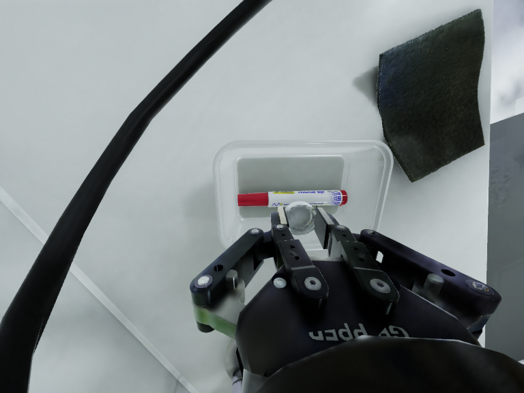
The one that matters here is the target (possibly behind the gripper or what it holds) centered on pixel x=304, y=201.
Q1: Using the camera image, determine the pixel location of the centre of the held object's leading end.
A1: (298, 215)

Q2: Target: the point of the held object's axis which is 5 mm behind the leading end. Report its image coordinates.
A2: (299, 218)

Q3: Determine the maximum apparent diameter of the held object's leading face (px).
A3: 33

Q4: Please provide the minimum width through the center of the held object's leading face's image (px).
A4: 29

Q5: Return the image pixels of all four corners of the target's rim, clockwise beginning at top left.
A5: (213, 144), (395, 143), (373, 245), (223, 253)

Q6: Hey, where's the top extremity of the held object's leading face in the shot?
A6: (299, 200)

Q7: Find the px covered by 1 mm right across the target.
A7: 1.0

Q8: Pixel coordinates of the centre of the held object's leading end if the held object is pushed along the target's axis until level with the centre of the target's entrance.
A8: (297, 214)

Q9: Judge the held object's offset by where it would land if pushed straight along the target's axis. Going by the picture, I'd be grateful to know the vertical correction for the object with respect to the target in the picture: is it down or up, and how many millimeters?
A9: Up, 13.2 mm

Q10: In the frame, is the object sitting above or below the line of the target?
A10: Below

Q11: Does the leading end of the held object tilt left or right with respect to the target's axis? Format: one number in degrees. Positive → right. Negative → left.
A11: 7

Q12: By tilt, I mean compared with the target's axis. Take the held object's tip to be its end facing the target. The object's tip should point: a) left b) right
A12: a
